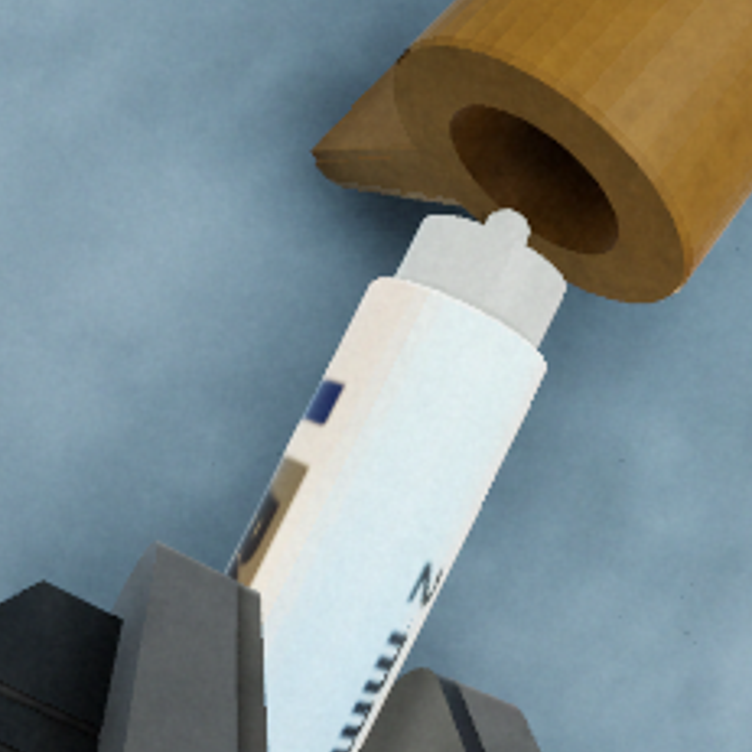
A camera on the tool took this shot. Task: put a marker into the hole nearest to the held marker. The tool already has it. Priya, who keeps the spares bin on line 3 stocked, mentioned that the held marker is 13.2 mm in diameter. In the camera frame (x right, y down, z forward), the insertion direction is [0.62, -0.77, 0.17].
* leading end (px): (515, 212)
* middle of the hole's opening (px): (532, 182)
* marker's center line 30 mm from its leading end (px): (320, 605)
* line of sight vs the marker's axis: 71 deg
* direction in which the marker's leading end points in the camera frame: [0.44, -0.89, 0.10]
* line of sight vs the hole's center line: 65 deg
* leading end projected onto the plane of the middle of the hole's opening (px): (537, 187)
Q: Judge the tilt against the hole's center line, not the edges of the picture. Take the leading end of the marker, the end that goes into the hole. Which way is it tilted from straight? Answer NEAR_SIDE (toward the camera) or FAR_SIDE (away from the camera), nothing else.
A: NEAR_SIDE
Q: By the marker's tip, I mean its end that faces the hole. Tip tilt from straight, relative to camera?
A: 3° toward the camera.
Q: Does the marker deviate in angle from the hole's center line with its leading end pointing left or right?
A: left
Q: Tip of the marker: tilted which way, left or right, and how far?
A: 13° to the left
